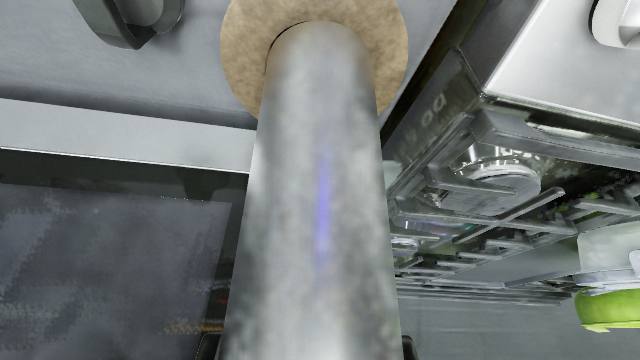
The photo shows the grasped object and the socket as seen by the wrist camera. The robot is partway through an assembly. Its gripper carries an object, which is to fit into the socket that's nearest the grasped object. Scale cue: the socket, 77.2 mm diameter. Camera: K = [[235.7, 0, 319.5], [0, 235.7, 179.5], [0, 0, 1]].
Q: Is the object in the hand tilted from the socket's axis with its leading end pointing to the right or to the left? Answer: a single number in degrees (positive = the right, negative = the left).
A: 1
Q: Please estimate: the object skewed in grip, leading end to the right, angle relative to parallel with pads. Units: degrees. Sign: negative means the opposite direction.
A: 0
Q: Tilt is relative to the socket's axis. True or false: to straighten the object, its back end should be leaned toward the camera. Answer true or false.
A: true
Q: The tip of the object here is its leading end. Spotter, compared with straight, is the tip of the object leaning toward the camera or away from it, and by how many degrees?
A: Toward the camera, 9°
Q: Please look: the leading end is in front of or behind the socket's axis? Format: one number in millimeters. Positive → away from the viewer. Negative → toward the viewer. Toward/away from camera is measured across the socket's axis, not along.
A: -7.9
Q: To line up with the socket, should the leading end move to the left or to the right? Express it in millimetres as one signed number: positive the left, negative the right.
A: 3.8
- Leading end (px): [319, 72]
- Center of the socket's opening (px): [314, 76]
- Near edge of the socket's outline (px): [314, 20]
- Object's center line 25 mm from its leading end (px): [318, 98]
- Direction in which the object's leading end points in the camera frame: [0.02, -0.90, 0.43]
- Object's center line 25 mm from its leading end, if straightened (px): [319, 93]
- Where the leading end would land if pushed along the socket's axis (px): [319, 66]
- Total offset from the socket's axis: 8.7 mm
